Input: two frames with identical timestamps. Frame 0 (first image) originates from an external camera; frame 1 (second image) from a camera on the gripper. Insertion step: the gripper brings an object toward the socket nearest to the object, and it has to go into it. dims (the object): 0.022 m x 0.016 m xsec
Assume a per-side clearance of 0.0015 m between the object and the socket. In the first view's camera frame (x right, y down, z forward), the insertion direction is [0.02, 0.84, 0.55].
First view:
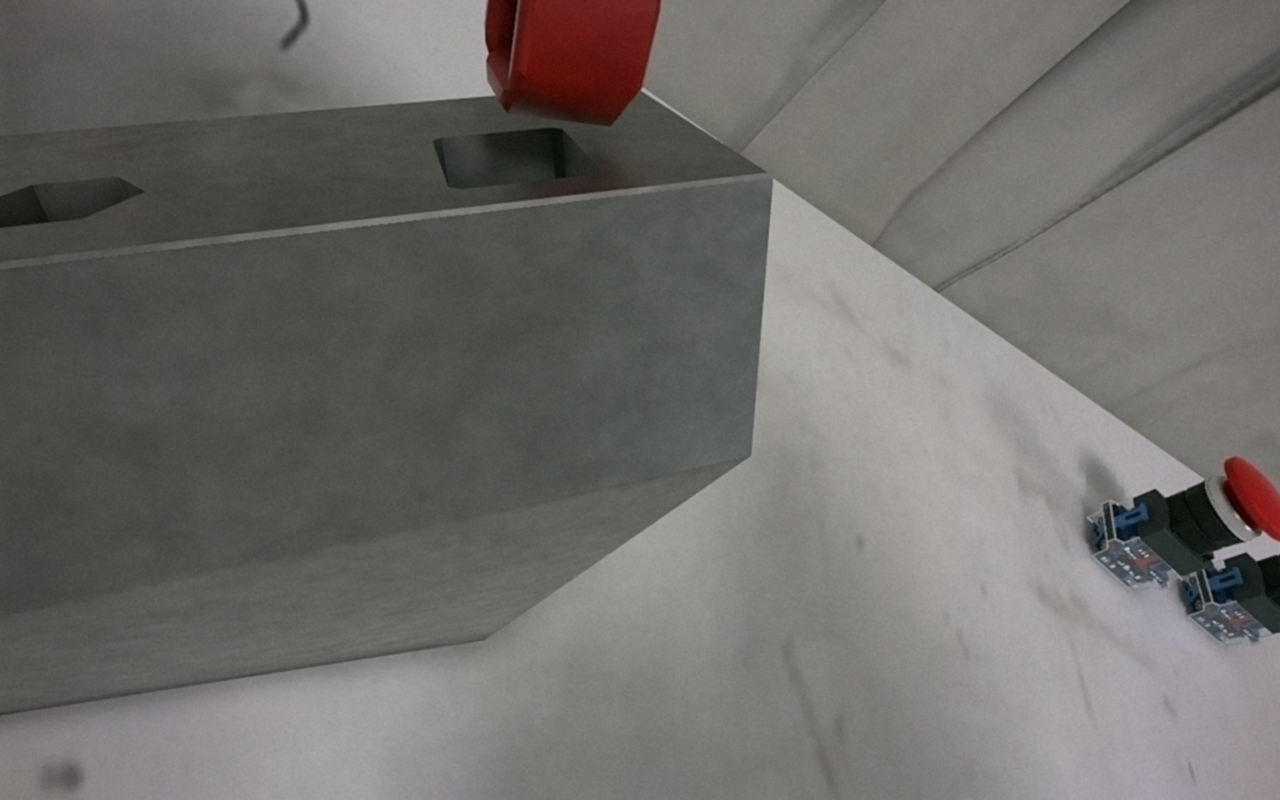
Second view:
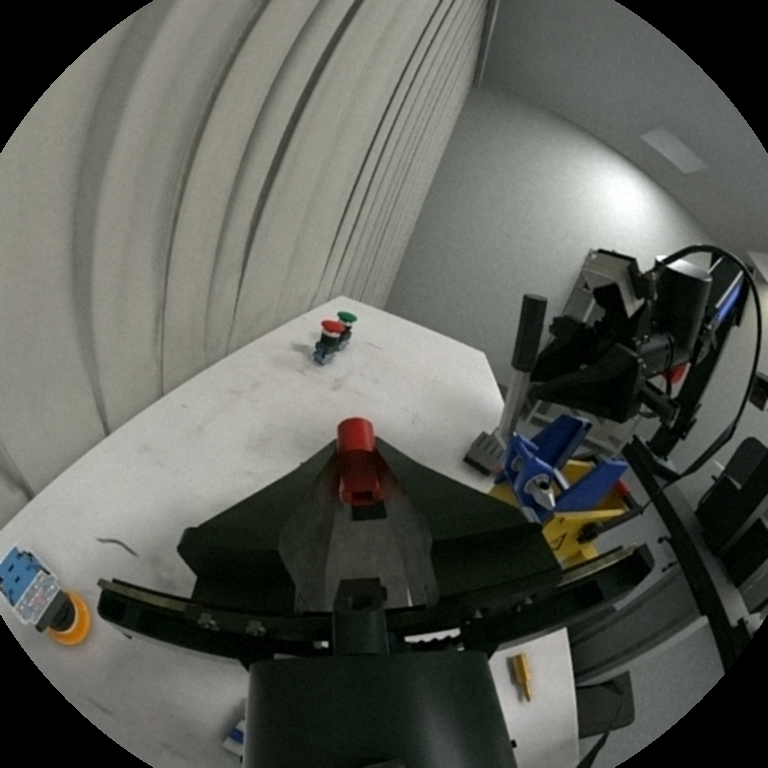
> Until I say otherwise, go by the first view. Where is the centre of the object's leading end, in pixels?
(551, 108)

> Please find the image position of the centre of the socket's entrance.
(511, 154)

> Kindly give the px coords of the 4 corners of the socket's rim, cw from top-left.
(431, 138), (560, 126), (604, 173), (449, 190)

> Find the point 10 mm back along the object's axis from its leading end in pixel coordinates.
(564, 27)

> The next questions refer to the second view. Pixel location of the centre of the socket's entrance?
(364, 504)

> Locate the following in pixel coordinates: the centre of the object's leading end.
(361, 492)

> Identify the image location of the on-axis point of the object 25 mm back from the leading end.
(359, 471)

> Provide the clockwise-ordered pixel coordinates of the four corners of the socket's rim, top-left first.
(342, 490), (384, 486), (387, 518), (343, 521)

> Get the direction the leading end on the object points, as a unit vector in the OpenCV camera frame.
[-0.01, 0.70, 0.72]

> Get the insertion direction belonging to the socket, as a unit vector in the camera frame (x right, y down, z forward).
[0.09, 0.52, 0.85]

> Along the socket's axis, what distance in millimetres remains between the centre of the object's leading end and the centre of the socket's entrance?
5 mm

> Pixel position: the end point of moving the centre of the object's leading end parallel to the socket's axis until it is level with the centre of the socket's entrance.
(363, 494)

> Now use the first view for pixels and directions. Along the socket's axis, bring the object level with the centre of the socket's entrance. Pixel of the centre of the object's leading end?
(555, 150)

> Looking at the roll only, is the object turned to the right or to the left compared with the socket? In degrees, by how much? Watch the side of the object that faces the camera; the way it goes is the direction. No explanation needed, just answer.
2° right

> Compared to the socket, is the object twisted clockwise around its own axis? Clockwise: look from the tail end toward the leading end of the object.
no

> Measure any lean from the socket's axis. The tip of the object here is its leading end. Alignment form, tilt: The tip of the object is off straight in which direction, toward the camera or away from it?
The tip is off straight by 5° away from the camera.

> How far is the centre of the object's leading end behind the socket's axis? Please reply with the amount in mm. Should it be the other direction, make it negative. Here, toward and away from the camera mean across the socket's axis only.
1

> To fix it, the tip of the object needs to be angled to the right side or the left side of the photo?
It needs to be angled to the right side.

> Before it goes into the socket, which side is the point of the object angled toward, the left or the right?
It's angled toward the left.

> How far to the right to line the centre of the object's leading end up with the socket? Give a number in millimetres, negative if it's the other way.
-6

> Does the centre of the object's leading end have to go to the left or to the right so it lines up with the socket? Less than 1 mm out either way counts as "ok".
left

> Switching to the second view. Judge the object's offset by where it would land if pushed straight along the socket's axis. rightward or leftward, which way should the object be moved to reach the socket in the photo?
rightward
